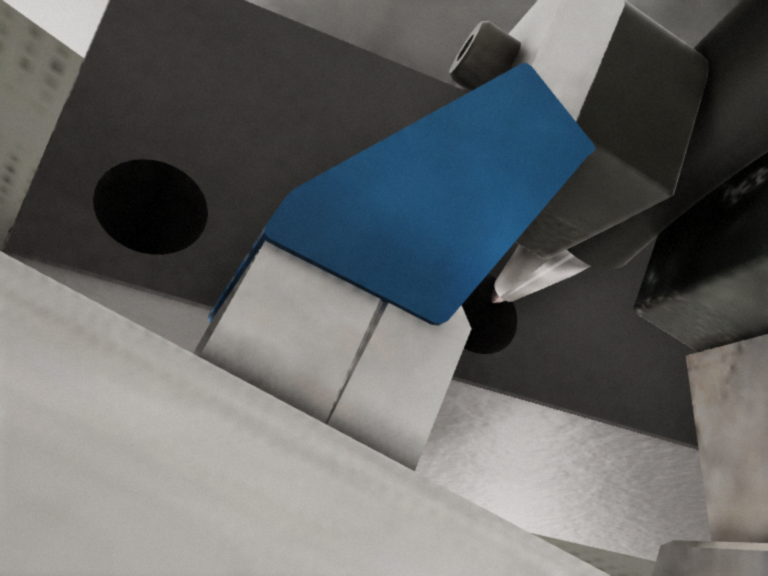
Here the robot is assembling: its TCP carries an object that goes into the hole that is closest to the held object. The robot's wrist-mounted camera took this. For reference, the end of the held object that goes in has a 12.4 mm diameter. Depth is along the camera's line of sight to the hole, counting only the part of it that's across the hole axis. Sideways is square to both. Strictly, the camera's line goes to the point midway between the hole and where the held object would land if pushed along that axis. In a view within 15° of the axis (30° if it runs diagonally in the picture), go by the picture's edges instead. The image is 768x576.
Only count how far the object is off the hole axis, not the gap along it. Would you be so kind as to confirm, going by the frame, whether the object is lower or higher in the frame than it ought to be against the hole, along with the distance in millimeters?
Lower, 0.7 mm
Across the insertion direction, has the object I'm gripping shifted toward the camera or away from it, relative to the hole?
It has shifted toward the camera.
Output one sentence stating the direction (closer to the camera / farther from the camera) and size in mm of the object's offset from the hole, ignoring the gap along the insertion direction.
The object is 2.9 mm closer to the camera.
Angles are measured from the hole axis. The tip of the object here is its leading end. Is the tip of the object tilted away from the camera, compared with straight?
No
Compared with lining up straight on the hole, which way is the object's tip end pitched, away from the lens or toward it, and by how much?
Toward the lens, 3.3°
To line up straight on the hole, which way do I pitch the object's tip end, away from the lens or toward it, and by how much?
Away from the lens, 3.3°
